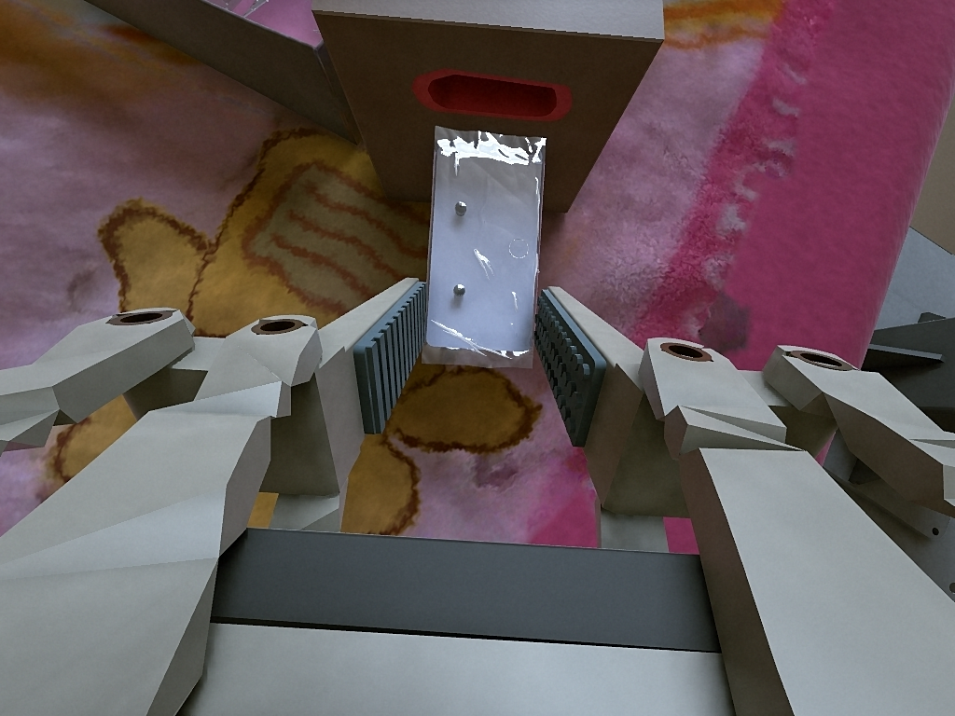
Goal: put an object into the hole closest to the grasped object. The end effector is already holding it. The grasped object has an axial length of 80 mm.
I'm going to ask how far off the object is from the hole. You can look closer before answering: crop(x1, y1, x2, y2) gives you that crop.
crop(250, 0, 720, 470)
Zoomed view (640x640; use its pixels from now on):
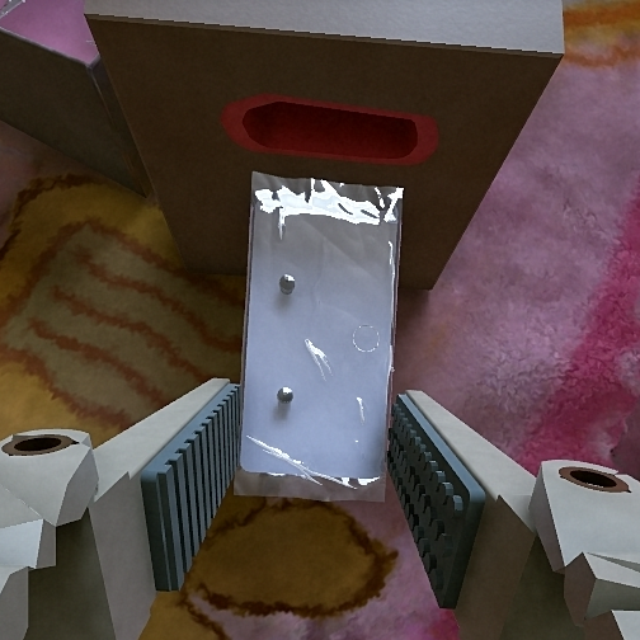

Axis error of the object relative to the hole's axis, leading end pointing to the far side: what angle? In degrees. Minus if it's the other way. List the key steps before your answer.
Leading end at [328, 179]
50 mm back along its center line: [316, 378]
If it were straight, that would be at [322, 370]
The difference has a component of 10.2 px to the far side
At about 1.67 px/mm, that's 10.2 / 1.67 = 6.1 mm
Its rear end leans asin(6.1 / 50) = 7° that way, so its leading end points to the near side
Answer: -7

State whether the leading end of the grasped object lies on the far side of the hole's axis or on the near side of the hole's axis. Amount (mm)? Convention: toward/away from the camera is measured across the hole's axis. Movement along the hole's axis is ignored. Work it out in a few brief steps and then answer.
Leading end at [328, 179], hole at [331, 131]
Gap along the axis ≈ 5.6 mm
Pushed straight in, it lands at [329, 160]
Its miss has a component of 28.2 px to the far side
Scale that way ≈ 3.96 px/mm
Offset = 28.2 / 3.96 = 7.1 mm
Answer: Far side, 7.1 mm

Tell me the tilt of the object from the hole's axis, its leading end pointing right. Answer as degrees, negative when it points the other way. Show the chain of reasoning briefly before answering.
Leading end at [328, 179]
50 mm back along its center line: [316, 378]
If it were straight, that would be at [322, 370]
The difference has a component of 6.2 px left
At about 4.12 px/mm, that's 6.2 / 4.12 = 1.5 mm
Its rear end leans asin(1.5 / 50) = 2° that way, so its leading end points right
Answer: 2
